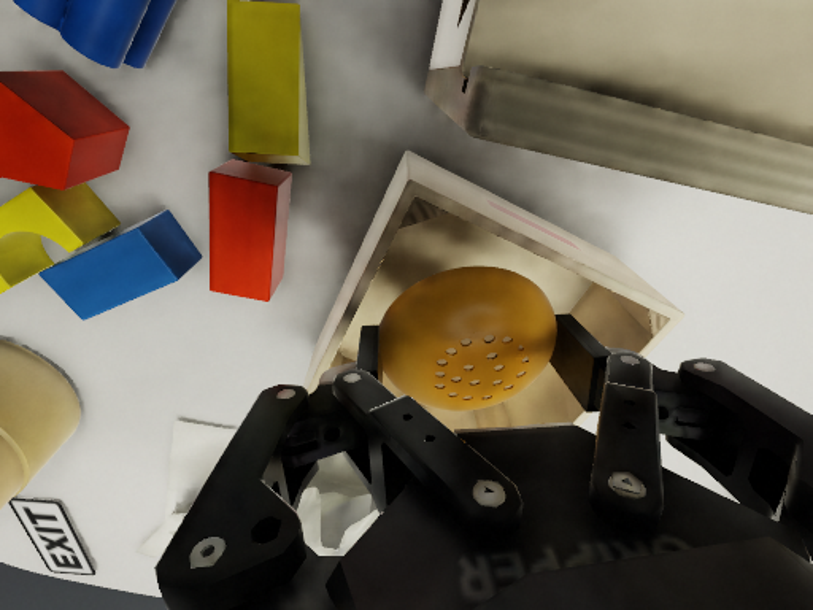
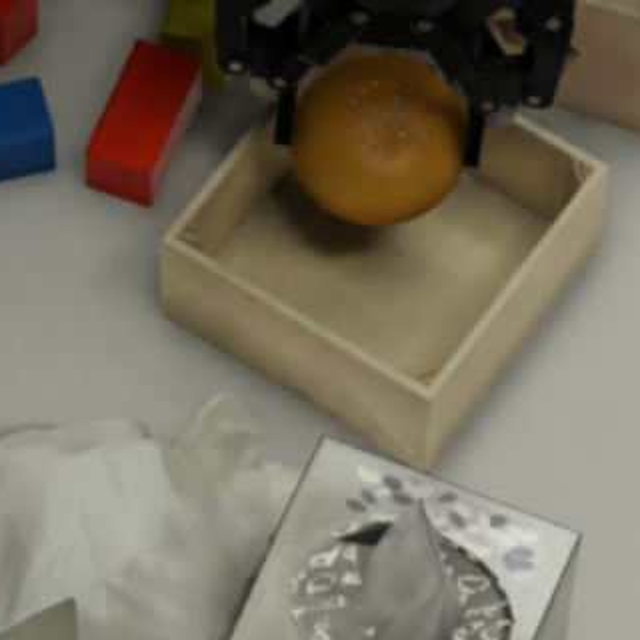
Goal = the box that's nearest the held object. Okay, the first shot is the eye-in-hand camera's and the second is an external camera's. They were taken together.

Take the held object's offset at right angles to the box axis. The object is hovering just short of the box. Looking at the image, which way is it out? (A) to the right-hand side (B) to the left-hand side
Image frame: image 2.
B
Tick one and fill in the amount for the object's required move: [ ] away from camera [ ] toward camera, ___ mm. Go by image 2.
Toward camera, 24.2 mm
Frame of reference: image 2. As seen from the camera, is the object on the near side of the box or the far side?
far
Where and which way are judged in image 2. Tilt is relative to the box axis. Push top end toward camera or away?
away
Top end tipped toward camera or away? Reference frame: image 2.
toward
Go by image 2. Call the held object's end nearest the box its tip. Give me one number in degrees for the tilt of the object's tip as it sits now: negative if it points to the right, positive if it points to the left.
+2°
